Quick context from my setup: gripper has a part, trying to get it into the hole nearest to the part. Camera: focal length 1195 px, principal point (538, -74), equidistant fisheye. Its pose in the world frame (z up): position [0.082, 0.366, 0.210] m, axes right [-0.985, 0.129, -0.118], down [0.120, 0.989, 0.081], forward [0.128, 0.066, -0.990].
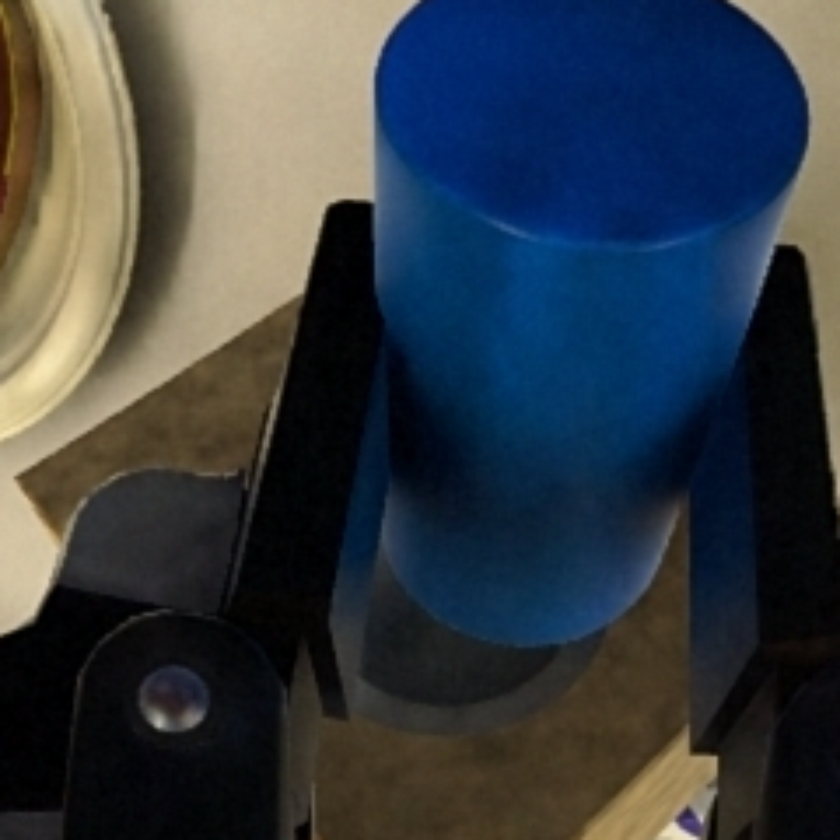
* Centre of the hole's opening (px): (447, 589)
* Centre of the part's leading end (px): (522, 520)
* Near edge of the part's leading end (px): (541, 648)
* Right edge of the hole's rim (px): (578, 575)
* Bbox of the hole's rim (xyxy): [317, 483, 578, 706]
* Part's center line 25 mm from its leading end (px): (544, 385)
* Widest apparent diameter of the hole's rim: 261 px
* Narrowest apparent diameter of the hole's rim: 222 px
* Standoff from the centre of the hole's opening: 25 mm
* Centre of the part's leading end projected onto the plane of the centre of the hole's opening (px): (528, 620)
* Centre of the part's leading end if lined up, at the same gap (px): (429, 486)

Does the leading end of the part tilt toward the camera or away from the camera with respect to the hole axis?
Away

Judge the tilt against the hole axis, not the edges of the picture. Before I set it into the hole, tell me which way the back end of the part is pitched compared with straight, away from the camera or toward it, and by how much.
Toward the camera by 2°

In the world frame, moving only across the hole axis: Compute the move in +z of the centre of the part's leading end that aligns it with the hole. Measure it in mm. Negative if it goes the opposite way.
-3

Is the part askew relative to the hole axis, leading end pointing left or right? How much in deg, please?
6° left

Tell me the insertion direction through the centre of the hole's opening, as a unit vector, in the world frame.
[0.15, 0.88, -0.45]

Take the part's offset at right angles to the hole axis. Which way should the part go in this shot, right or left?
It should go left.

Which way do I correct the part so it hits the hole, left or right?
left

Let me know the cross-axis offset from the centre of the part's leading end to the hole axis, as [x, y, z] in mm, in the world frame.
[9.8, -3.0, -2.7]

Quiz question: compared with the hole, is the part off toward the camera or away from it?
Toward it

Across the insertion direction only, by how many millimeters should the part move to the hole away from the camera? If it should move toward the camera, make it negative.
+5 mm
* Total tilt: 6°
